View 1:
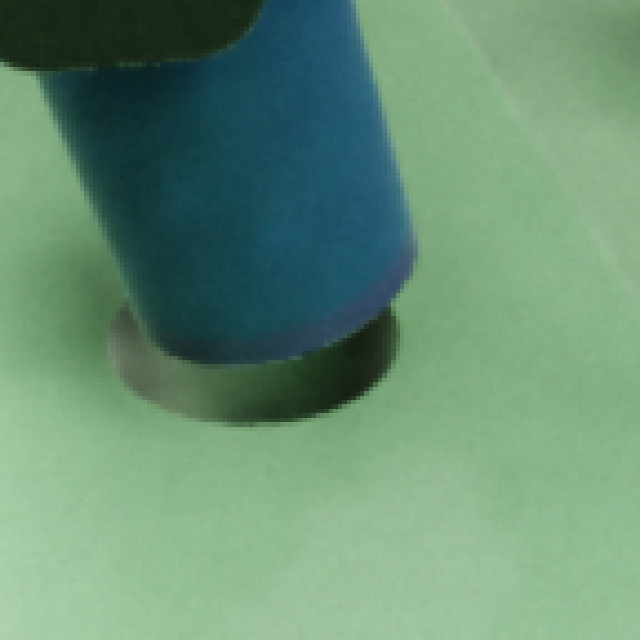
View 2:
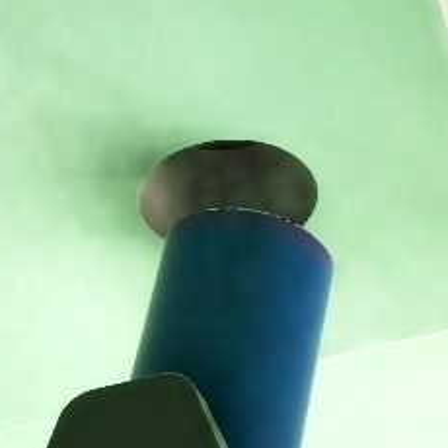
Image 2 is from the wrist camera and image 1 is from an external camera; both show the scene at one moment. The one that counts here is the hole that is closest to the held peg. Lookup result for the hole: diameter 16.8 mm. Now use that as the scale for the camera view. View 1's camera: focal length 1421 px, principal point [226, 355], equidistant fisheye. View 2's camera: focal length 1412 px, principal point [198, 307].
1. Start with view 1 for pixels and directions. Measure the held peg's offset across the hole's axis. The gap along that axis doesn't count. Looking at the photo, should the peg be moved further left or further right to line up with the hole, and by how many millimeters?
Further left, 1.4 mm
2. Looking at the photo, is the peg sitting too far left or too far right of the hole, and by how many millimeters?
Too far right, 1.4 mm
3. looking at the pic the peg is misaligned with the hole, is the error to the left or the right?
to the right
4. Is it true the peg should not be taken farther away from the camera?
No
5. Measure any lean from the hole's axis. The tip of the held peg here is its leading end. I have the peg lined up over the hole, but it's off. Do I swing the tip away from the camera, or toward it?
Toward the camera.
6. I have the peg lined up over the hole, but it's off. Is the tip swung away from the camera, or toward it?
Away from the camera.
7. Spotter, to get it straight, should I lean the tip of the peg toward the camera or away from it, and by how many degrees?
Toward the camera, 2.2°
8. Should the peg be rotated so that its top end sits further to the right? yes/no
yes
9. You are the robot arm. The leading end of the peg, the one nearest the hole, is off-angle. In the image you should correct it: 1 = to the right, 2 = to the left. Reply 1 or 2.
2
